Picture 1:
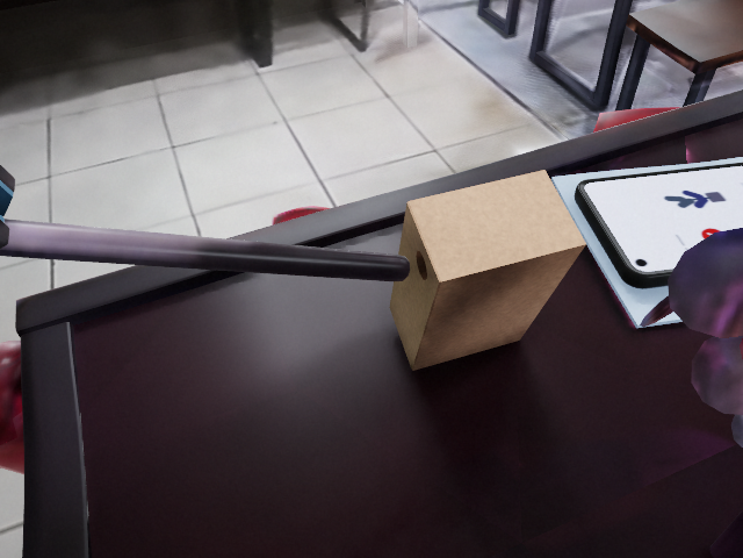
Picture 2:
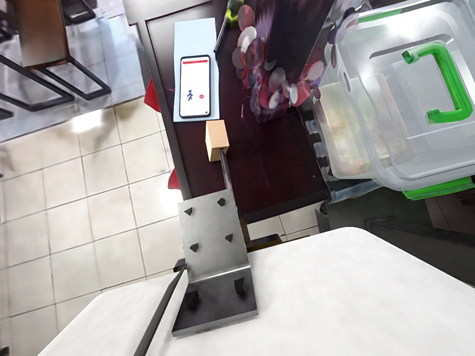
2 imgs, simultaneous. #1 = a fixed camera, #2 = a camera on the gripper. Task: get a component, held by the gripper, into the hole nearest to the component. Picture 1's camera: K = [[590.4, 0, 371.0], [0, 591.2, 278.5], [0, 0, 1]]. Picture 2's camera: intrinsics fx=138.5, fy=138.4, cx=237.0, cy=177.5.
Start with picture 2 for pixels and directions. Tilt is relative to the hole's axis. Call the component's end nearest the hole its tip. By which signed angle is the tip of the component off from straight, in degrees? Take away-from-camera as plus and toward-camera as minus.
+25°

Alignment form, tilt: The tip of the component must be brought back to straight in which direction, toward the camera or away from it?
The tip must be brought back 25° toward the camera.

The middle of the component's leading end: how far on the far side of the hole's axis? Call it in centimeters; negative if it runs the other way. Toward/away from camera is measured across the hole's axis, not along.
-0.07

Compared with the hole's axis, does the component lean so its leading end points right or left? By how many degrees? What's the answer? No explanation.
right, 1 degree

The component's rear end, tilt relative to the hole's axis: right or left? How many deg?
left, 1 degree

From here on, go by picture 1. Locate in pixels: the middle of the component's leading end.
(404, 268)

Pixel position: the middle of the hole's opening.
(421, 265)

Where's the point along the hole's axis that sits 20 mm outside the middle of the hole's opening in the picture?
(361, 280)

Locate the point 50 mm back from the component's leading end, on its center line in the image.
(251, 256)

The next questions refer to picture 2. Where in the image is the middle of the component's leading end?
(222, 152)

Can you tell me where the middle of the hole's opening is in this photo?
(221, 149)

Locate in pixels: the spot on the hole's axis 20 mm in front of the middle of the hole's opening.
(223, 159)

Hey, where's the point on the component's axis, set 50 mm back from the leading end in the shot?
(226, 175)

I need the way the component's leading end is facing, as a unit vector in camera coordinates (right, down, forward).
[-0.20, -0.82, 0.54]

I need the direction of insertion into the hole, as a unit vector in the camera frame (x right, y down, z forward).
[-0.21, -0.97, 0.14]

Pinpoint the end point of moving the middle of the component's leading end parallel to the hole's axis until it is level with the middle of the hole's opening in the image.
(221, 148)

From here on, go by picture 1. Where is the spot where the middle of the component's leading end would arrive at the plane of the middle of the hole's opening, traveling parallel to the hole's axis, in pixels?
(421, 264)

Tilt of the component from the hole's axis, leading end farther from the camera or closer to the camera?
farther

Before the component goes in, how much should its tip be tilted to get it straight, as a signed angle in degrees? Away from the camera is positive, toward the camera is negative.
-20°
